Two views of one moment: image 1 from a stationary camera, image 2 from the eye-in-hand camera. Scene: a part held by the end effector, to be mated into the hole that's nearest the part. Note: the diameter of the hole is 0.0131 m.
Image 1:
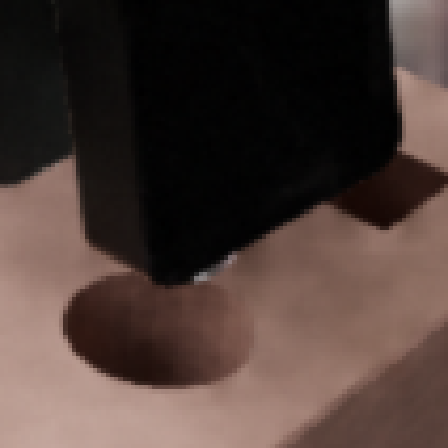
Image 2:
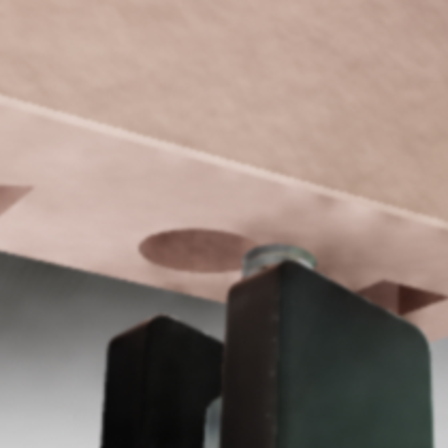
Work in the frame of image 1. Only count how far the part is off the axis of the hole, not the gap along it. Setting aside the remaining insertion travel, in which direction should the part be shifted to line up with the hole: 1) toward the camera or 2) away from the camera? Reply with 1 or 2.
1
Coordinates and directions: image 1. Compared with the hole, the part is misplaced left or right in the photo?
Right
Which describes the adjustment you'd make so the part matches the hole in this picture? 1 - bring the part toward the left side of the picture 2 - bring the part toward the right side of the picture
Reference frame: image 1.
1
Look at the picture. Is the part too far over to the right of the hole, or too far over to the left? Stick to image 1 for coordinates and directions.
right
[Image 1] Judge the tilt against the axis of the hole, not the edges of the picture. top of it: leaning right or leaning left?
left
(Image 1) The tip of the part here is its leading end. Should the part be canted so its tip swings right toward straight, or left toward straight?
Left
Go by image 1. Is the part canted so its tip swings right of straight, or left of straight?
Right
